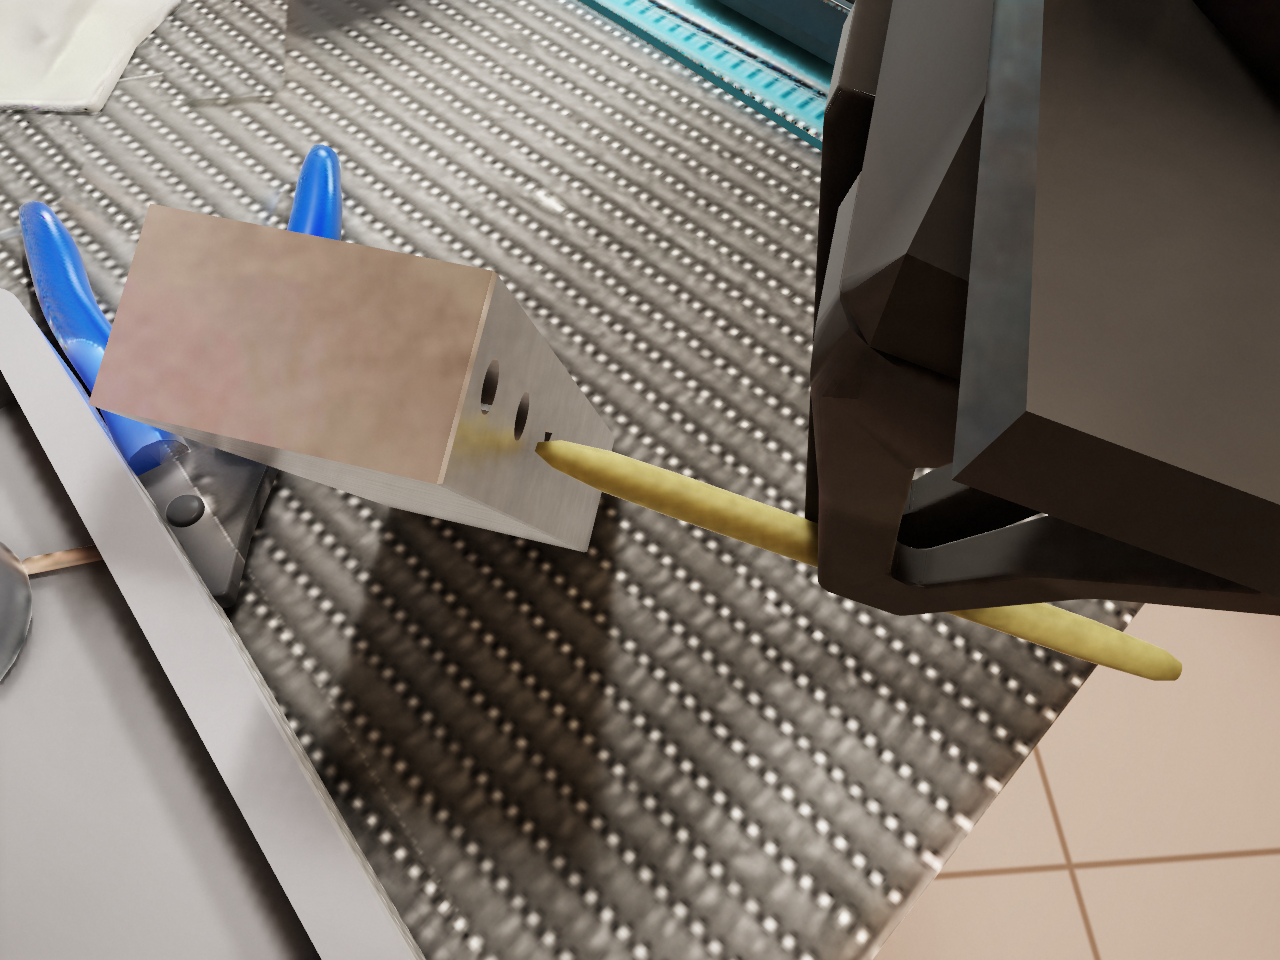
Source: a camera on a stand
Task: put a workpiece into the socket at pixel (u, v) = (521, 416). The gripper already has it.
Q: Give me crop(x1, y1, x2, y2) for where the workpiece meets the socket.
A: crop(390, 280, 680, 570)
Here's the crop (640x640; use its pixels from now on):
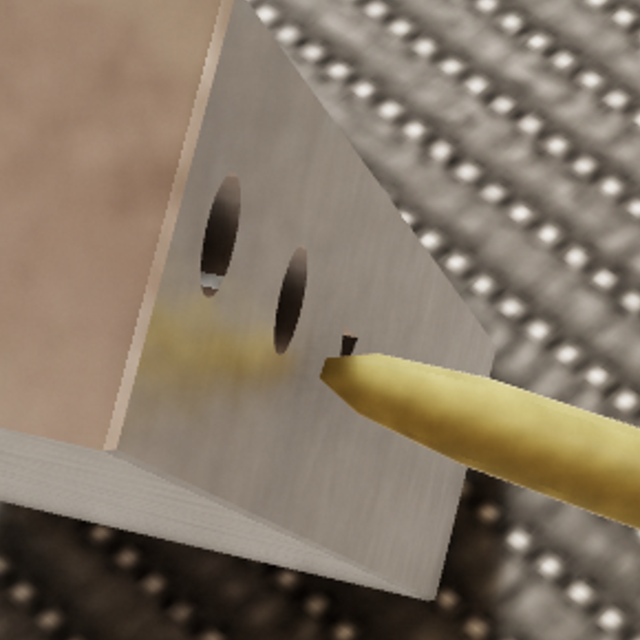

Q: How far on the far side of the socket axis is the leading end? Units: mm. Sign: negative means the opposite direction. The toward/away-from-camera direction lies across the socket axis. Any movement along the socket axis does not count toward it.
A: 6.5

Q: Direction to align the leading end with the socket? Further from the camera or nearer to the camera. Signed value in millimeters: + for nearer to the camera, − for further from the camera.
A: 6.5

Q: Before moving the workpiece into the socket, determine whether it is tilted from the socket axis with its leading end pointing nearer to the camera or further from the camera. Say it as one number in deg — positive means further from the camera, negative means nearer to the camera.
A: -14

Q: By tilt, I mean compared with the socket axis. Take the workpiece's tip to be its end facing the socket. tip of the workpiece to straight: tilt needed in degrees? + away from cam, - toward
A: +14°

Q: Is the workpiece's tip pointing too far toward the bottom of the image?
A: No

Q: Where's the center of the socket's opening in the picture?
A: (291, 300)

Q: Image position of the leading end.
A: (322, 367)

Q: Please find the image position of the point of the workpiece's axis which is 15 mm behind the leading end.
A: (537, 442)

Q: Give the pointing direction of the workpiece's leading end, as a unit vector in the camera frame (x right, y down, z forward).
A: [-0.94, -0.33, -0.11]

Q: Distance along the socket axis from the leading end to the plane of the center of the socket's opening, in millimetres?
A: 1.3 mm

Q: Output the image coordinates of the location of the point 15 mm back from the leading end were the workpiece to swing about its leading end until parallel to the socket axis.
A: (543, 416)

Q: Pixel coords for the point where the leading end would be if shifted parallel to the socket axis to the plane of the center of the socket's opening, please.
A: (303, 363)

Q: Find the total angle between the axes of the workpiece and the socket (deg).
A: 16°
